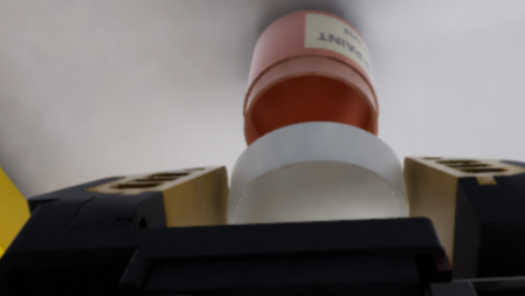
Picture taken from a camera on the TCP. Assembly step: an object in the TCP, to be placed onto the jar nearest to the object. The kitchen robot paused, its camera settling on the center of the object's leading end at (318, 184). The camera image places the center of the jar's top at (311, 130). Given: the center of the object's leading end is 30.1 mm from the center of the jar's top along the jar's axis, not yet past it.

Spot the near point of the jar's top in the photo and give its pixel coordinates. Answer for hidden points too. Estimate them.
(311, 71)
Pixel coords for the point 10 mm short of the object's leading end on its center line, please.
(318, 209)
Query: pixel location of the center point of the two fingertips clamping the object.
(317, 183)
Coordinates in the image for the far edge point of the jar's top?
(312, 183)
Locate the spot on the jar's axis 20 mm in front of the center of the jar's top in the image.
(311, 164)
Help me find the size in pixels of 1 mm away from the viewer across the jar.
2.3
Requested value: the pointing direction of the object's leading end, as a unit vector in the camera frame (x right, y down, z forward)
[-0.07, -0.63, 0.77]
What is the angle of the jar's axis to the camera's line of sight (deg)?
34 degrees
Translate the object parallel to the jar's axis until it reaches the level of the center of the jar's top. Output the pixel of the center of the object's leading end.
(317, 131)
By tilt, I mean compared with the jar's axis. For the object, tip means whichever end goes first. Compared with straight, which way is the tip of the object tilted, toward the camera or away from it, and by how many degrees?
Toward the camera, 9°
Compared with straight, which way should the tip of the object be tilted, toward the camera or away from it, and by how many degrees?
Away from the camera, 9°
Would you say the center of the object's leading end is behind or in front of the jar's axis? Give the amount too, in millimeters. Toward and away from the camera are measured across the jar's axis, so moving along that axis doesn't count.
0 mm
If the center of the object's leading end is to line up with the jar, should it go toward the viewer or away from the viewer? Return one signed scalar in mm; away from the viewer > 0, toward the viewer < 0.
0
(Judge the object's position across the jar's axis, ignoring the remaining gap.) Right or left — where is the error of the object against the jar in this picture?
Right
